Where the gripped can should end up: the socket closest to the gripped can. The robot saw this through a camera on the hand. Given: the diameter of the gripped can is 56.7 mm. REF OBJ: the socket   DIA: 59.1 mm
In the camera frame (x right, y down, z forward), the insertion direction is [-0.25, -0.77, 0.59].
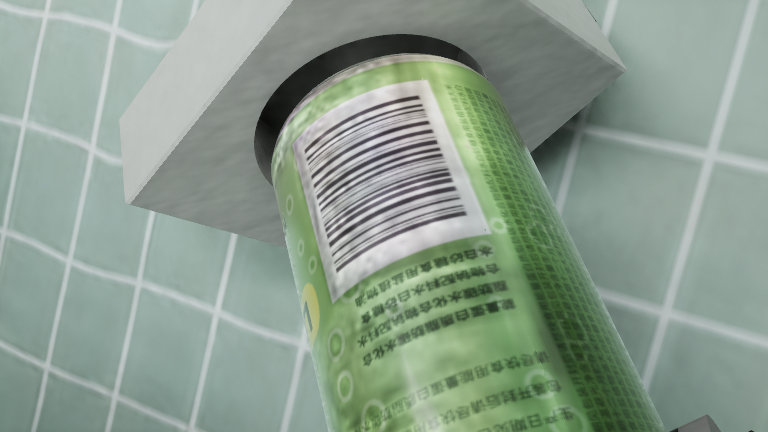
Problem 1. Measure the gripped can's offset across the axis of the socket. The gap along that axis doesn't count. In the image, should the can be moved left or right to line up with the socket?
Left

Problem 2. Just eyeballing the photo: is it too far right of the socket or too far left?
It's too far right.

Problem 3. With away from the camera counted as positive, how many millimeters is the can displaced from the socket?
-2.2 mm

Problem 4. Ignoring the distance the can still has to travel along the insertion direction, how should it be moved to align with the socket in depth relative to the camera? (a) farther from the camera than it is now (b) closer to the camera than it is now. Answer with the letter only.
a

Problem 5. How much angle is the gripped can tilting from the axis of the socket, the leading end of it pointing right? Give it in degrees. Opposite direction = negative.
0
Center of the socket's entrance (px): (375, 132)
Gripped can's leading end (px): (385, 136)
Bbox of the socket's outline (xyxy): [254, 34, 491, 210]
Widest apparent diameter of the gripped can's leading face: 224 px
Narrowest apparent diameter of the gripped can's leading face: 147 px
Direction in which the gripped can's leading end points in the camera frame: [-0.25, -0.78, 0.58]

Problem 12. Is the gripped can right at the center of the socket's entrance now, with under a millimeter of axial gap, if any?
No
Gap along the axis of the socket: 4.3 mm
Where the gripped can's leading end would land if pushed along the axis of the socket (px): (381, 124)
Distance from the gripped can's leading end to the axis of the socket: 2.9 mm
